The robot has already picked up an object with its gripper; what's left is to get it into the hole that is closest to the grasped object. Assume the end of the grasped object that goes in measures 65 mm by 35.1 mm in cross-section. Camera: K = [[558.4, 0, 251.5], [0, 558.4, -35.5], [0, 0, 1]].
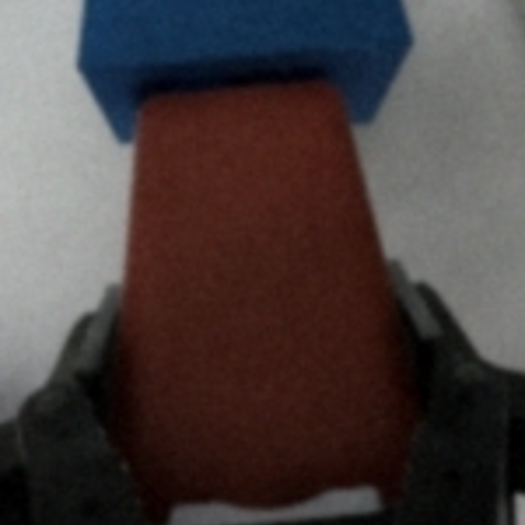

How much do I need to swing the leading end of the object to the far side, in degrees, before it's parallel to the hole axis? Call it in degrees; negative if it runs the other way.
-14

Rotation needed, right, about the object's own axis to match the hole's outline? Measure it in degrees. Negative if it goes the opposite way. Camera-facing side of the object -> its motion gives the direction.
1

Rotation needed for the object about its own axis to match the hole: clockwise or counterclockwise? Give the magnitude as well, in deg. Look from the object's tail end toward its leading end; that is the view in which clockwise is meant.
1° clockwise

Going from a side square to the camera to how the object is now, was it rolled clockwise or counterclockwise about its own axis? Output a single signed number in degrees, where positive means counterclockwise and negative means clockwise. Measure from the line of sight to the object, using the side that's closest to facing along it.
0

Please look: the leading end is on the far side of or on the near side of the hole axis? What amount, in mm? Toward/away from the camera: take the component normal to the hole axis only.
Unclear from this view: somewhere between 15.0 mm to the near side and 2.0 mm to the near side. I'd look again from closer, or from another side.
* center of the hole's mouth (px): (234, 96)
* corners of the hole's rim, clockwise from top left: (125, 81), (338, 65), (324, 110), (143, 124)
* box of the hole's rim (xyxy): [125, 65, 338, 124]
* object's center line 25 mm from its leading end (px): (247, 181)
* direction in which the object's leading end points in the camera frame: [-0.08, -0.64, 0.76]
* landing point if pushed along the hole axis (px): (239, 91)
